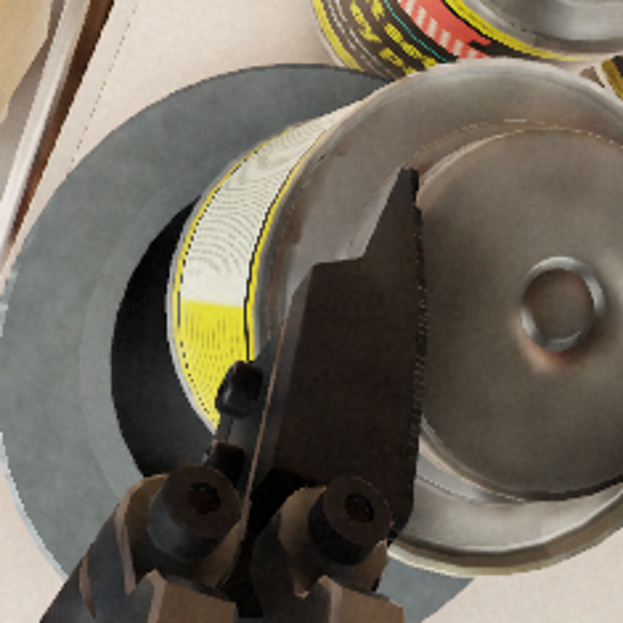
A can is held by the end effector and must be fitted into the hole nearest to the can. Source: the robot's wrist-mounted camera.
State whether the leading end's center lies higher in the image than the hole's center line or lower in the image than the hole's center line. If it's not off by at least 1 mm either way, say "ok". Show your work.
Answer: Leading end at (350, 295), hole at (304, 348)
Gap along the axis ≈ 3.2 mm
Pushed straight in, it lands at (346, 295)
Its miss has a component of 53.4 px toward the top of the picture
Scale that way ≈ 5.56 px/mm
Offset = 53.4 / 5.56 = 9.6 mm
Answer: Higher

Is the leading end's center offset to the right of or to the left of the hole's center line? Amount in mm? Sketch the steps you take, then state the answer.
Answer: Leading end at (350, 295), hole at (304, 348)
Gap along the axis ≈ 3.2 mm
Pushed straight in, it lands at (346, 295)
Its miss has a component of 38.7 px to the right
Scale that way ≈ 5.27 px/mm
Offset = 38.7 / 5.27 = 7.3 mm
Answer: 7.3 mm right

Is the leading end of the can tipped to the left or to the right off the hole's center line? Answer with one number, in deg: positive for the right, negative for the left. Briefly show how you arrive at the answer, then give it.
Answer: Leading end at (350, 295)
50 mm back along its center line: (435, 301)
If it were straight, that would be at (432, 288)
The difference has a component of 3.5 px to the right
At about 6.22 px/mm, that's 3.5 / 6.22 = 0.6 mm
Its rear end leans asin(0.6 / 50) = 1° that way, so its leading end points to the left
Answer: -1

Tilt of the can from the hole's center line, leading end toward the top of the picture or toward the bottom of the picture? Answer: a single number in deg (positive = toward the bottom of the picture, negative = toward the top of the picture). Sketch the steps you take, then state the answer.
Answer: Leading end at (350, 295)
50 mm back along its center line: (435, 301)
If it were straight, that would be at (432, 288)
The difference has a component of 12.9 px toward the bottom of the picture
At about 6.73 px/mm, that's 12.9 / 6.73 = 1.9 mm
Its rear end leans asin(1.9 / 50) = 2° that way, so its leading end points toward the top of the picture
Answer: -2
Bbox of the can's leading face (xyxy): [166, 116, 515, 485]
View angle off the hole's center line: 13°
